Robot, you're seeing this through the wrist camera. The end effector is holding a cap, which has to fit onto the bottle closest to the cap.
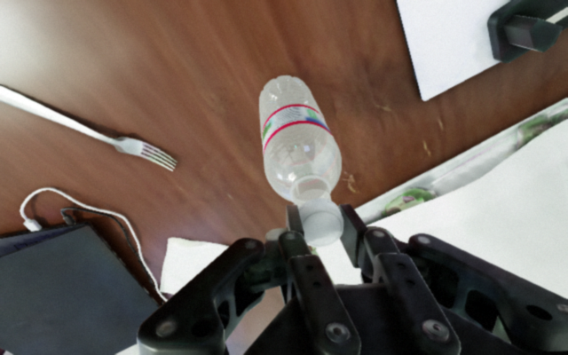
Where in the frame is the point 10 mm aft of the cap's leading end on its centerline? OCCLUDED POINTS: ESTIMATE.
[320, 227]
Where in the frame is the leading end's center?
[318, 218]
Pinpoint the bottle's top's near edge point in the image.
[309, 189]
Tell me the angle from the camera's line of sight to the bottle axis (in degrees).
43°
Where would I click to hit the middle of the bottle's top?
[313, 202]
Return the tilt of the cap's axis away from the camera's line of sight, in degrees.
33°
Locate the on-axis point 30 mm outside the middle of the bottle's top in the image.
[322, 236]
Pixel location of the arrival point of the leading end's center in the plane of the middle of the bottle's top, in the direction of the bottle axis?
[313, 200]
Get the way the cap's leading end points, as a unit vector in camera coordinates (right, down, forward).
[-0.05, -0.39, 0.92]
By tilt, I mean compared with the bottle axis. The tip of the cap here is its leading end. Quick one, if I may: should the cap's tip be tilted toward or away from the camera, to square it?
Toward
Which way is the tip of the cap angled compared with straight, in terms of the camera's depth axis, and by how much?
Away from the camera, 14°
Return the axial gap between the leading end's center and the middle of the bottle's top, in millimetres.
17 mm
